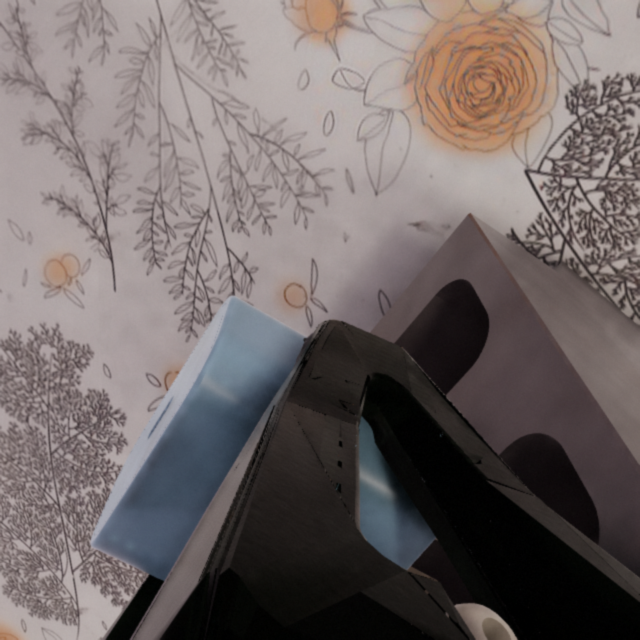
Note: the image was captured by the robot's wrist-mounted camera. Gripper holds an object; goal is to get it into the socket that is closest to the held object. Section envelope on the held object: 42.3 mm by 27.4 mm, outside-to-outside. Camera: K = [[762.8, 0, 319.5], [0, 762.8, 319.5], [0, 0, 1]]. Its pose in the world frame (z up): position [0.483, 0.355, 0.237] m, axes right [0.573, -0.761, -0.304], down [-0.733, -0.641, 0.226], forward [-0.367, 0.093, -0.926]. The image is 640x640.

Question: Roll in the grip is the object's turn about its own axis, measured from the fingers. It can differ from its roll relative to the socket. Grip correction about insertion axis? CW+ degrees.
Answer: +5°
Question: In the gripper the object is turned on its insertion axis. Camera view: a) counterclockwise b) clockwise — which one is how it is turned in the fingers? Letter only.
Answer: a
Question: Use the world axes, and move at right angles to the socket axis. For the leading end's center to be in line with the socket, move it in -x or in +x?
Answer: +x
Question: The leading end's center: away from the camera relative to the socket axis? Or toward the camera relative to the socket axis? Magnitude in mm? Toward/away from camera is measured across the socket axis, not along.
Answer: 0 mm
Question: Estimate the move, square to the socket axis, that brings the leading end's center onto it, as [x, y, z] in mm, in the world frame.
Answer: [2.5, 0.8, -1.5]
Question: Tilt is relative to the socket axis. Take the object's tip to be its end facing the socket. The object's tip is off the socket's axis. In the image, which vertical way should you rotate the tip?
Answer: Up
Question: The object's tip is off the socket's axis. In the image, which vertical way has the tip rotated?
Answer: Down
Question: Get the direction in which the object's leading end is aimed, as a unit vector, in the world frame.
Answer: [0.05, -0.94, -0.34]
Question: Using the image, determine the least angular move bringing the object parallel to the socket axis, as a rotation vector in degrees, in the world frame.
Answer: [9, 1, -3]
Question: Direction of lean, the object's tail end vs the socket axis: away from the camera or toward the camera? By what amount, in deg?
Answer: Away, 9 degrees
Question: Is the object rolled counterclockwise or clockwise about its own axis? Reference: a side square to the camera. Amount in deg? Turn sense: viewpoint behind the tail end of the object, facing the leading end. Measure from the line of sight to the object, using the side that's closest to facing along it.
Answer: Clockwise, 35 degrees
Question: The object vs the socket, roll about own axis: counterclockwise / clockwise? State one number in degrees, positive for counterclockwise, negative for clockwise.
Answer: 1
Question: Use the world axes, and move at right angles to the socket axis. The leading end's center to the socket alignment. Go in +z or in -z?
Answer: -z
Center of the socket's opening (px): (481, 562)
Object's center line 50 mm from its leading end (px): (202, 439)
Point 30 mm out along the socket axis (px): (341, 499)
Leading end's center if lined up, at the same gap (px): (468, 556)
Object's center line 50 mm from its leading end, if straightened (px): (206, 460)
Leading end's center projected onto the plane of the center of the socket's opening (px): (474, 579)
